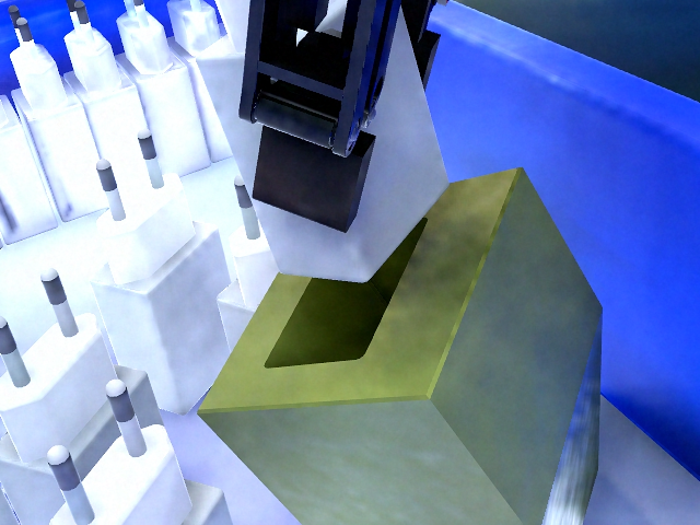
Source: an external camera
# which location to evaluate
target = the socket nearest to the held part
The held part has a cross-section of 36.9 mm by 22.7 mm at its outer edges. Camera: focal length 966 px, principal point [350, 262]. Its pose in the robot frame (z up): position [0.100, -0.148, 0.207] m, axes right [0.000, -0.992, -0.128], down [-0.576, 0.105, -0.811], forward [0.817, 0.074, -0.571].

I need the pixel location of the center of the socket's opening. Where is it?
[347, 291]

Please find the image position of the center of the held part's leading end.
[367, 229]

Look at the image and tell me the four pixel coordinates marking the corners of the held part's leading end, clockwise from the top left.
[367, 182], [452, 185], [367, 285], [277, 275]

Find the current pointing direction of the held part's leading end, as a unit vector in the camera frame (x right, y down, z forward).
[0.28, 0.81, 0.51]

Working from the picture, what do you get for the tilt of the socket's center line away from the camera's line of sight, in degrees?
59

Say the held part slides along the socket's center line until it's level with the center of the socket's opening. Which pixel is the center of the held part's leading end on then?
[389, 260]

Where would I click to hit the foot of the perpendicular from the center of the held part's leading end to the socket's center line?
[324, 260]

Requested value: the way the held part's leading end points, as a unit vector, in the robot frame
[-0.06, -0.16, -0.99]

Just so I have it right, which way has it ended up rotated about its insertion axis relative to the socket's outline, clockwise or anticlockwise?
Clockwise

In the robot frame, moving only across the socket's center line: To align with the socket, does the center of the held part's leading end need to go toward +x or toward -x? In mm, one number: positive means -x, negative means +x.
3.8

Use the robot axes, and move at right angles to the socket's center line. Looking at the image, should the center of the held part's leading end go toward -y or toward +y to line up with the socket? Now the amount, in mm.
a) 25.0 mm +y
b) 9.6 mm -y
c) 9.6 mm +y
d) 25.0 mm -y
c

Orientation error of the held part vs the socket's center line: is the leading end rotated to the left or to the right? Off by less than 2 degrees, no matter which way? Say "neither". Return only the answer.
left

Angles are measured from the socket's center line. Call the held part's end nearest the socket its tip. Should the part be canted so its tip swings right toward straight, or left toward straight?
Right

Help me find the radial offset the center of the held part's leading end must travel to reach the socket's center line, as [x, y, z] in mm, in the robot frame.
[-3.8, 9.6, -4.2]
